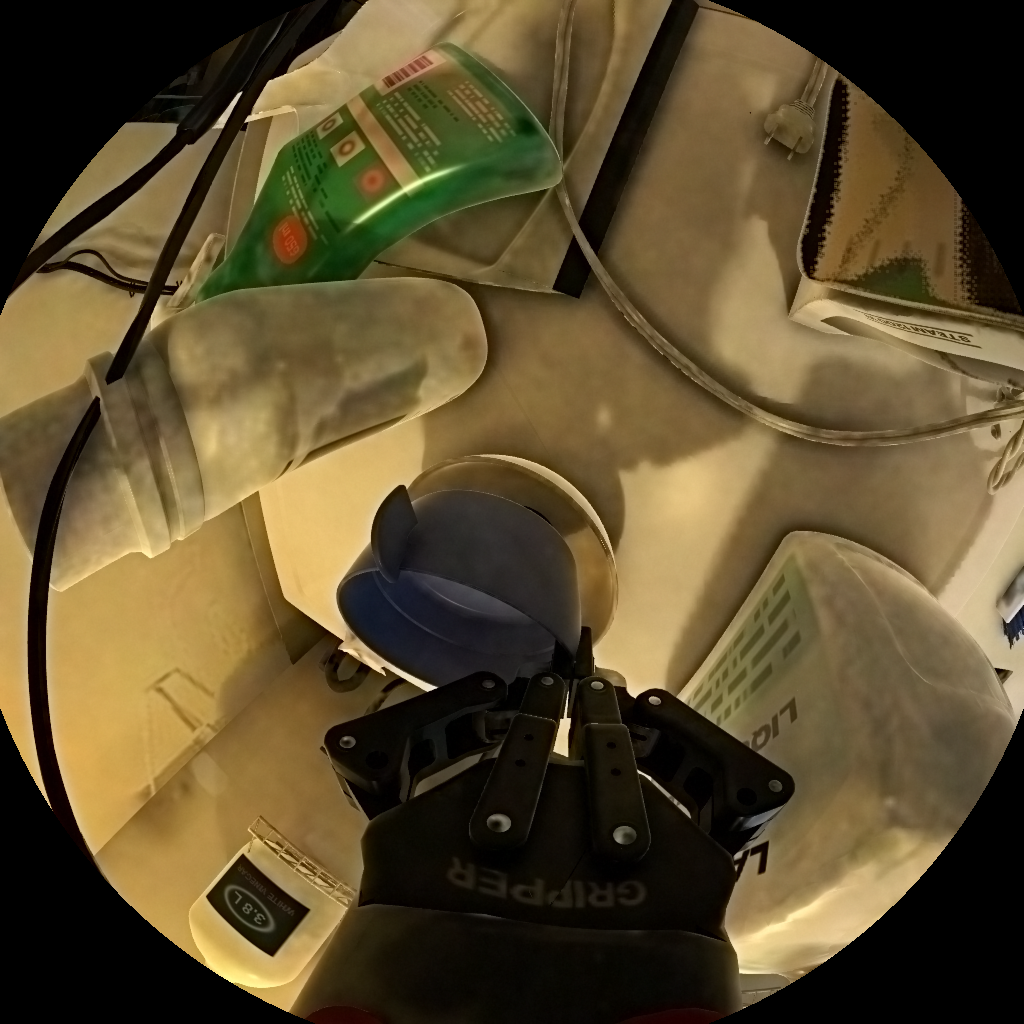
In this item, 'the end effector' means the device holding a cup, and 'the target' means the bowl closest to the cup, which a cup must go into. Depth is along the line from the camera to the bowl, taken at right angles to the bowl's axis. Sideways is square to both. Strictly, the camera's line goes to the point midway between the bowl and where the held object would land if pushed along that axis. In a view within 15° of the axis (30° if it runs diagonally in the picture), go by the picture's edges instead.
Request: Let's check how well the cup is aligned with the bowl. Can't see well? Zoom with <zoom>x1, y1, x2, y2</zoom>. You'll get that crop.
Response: <zoom>220, 230, 790, 800</zoom>
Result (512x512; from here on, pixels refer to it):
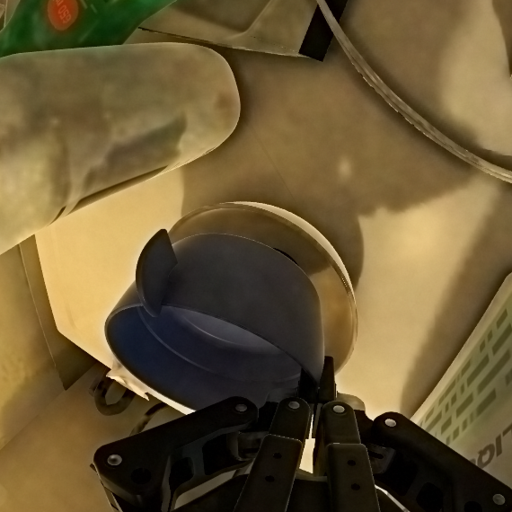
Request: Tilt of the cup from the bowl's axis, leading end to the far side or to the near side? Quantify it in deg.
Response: near side, 6°
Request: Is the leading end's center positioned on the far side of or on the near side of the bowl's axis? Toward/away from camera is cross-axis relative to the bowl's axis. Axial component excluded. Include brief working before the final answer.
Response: Leading end at (235, 298), bowl at (247, 312)
Gap along the axis ≈ 15.0 mm
Pushed straight in, it lands at (247, 284)
Its miss has a component of 21.9 px to the near side
Scale that way ≈ 1.19 px/mm
Offset = 21.9 / 1.19 = 18.4 mm
Answer: near side
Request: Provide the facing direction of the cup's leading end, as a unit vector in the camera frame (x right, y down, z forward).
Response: [0.23, -0.64, 0.73]
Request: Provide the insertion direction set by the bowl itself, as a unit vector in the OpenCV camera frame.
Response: [0.39, -0.44, 0.81]
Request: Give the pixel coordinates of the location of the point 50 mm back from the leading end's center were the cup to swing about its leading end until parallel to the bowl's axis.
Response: (187, 356)
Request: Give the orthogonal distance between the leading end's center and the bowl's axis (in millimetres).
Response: 21.1 mm
